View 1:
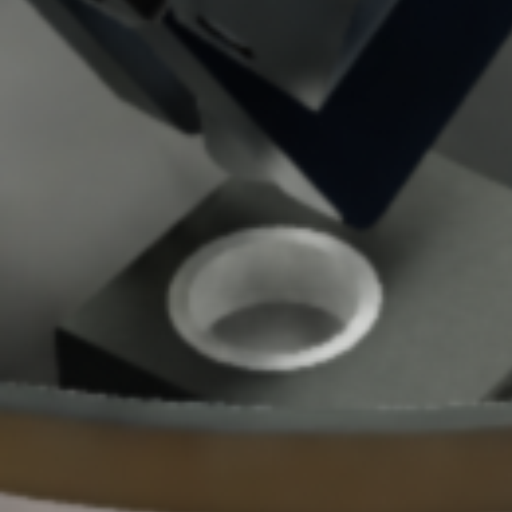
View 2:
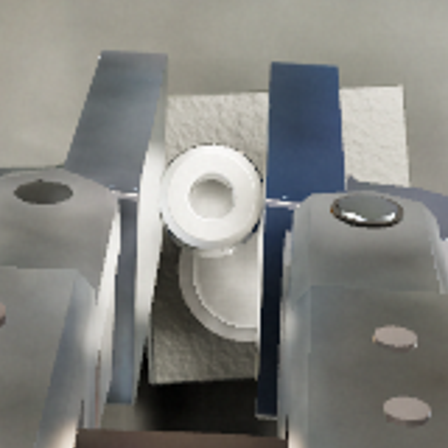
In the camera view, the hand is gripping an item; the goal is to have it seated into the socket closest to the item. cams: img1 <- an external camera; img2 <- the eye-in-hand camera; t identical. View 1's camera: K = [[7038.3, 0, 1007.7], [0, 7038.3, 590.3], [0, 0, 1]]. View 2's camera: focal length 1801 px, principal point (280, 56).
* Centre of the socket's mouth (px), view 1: (274, 297)
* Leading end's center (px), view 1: (279, 138)
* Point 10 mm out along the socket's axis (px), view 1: (269, 195)
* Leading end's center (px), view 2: (211, 205)
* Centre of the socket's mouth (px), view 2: (248, 270)
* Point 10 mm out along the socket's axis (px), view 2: (257, 266)
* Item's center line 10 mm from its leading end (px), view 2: (211, 196)
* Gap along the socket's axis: 8 mm
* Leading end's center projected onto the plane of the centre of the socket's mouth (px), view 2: (206, 211)
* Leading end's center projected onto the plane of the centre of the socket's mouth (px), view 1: (283, 224)

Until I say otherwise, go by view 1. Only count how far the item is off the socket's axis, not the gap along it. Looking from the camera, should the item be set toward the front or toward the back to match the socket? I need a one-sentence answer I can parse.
It should be set toward the front.

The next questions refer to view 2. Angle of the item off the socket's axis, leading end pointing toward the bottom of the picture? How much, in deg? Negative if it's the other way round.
0
